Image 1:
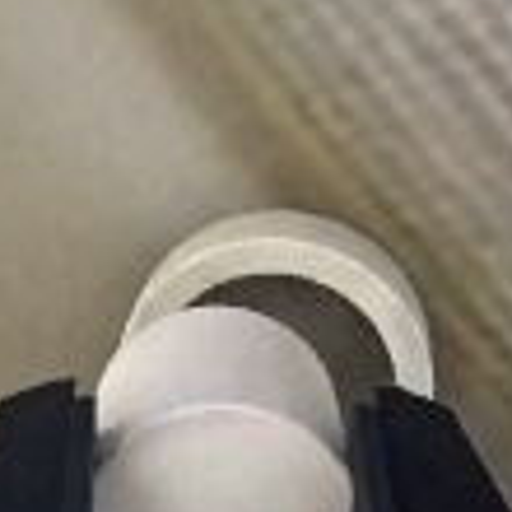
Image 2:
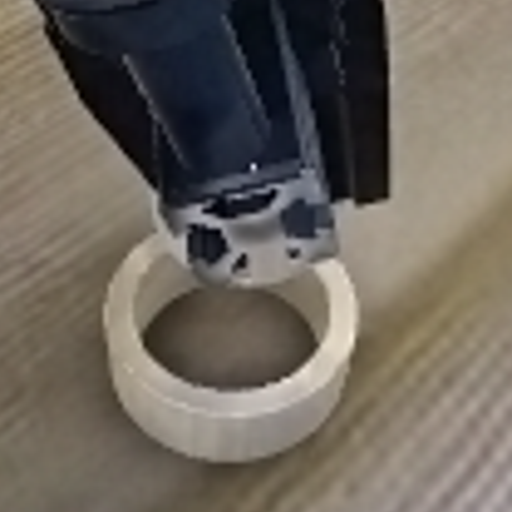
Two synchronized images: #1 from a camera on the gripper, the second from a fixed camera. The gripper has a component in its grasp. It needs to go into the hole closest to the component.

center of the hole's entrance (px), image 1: (271, 395)
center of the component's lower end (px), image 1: (214, 421)
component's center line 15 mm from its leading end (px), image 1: (217, 473)
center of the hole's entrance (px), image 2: (231, 304)
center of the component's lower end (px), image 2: (246, 205)
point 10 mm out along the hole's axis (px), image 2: (232, 263)
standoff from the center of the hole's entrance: 16.5 mm
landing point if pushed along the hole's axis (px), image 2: (243, 275)
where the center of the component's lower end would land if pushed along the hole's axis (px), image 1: (227, 373)

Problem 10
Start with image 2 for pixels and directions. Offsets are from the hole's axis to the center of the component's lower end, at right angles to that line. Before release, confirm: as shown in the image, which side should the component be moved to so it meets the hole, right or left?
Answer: Left

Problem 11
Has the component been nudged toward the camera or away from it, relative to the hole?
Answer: Away from it

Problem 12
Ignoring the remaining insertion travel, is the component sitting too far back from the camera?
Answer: Yes.
